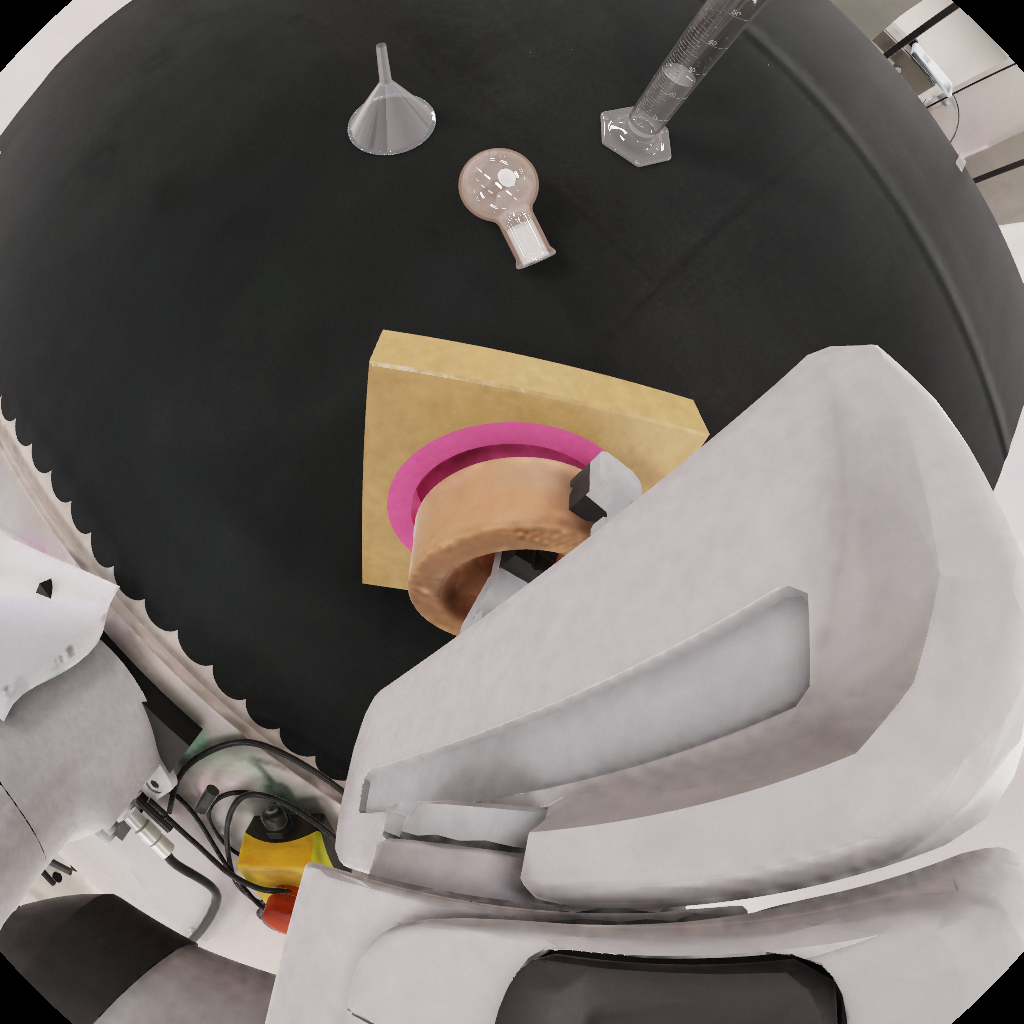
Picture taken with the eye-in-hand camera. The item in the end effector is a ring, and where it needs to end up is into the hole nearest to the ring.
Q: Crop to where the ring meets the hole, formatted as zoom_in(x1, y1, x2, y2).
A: zoom_in(310, 320, 700, 710)
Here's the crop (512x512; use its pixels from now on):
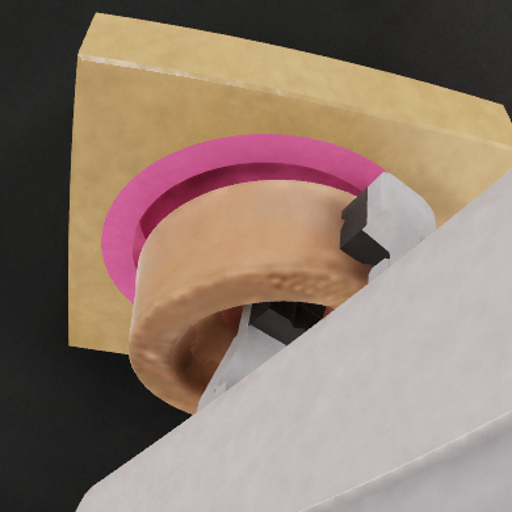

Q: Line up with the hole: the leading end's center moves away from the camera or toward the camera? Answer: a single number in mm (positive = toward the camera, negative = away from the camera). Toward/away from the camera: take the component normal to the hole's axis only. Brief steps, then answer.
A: Leading end at (274, 278), hole at (262, 261)
Gap along the axis ≈ 16.7 mm
Pushed straight in, it lands at (272, 236)
Its miss has a component of 24.5 px toward the camera
Scale that way ≈ 2.04 px/mm
Offset = 24.5 / 2.04 = 12.0 mm
Answer: -12.0

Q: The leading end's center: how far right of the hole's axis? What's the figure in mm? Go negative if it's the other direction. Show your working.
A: Leading end at (274, 278), hole at (262, 261)
Gap along the axis ≈ 16.7 mm
Pushed straight in, it lands at (272, 236)
Its miss has a component of 10.6 px right
Scale that way ≈ 3.13 px/mm
Offset = 10.6 / 3.13 = 3.4 mm
Answer: 3.4

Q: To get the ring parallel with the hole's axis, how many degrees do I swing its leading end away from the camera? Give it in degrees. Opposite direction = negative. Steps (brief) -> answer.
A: Leading end at (274, 278)
10 mm back along its center line: (275, 305)
If it were straight, that would be at (274, 306)
The difference has a component of 0.3 px toward the camera
At about 2.03 px/mm, that's 0.3 / 2.03 = 0.1 mm
Its back end leans asin(0.1 / 10) = 1° that way, so its leading end points away from the camera
Answer: -1

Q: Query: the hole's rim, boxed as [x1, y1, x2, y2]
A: [132, 162, 391, 331]

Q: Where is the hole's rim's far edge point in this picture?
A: (265, 331)

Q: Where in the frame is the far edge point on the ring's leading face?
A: (275, 350)

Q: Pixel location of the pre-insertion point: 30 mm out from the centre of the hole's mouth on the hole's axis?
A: (264, 338)

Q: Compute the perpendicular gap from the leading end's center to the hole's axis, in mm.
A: 12.5 mm
